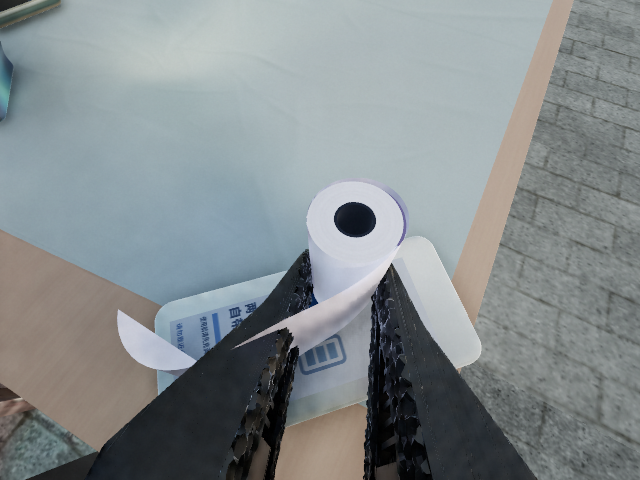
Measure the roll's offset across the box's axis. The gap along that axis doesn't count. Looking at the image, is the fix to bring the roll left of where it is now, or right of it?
The fix is to bring it right.
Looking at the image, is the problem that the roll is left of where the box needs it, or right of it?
It's left of it.
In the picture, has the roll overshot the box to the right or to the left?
It has overshot to the left.
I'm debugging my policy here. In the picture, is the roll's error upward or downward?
Upward
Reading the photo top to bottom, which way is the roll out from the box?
Toward the top
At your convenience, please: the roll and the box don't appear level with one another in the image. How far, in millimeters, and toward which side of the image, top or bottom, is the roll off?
Toward the top, 1.6 mm
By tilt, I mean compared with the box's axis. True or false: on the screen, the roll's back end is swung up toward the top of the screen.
True
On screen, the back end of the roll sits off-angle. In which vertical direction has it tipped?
Up
